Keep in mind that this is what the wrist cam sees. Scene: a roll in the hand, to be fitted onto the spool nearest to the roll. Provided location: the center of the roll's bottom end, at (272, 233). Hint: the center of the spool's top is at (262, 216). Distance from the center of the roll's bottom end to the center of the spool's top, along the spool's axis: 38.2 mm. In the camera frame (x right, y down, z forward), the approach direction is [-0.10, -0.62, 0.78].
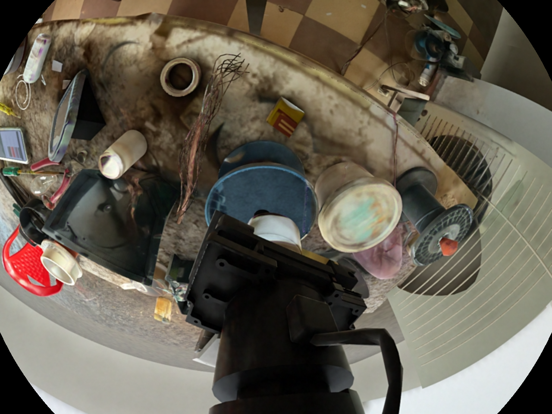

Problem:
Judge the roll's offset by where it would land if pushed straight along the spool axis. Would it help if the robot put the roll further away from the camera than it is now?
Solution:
Yes
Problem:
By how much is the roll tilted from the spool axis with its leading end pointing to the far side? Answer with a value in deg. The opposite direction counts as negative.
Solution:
2.6
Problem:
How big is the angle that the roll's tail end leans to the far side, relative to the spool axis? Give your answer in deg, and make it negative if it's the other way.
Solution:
-2.6
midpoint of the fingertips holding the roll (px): (270, 243)
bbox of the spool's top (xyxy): [207, 167, 316, 251]
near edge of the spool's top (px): (257, 166)
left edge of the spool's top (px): (208, 221)
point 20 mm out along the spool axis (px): (263, 228)
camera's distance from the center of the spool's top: 23.9 cm
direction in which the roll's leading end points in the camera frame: [0.13, -0.59, 0.80]
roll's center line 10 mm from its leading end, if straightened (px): (273, 241)
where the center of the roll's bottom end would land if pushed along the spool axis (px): (269, 209)
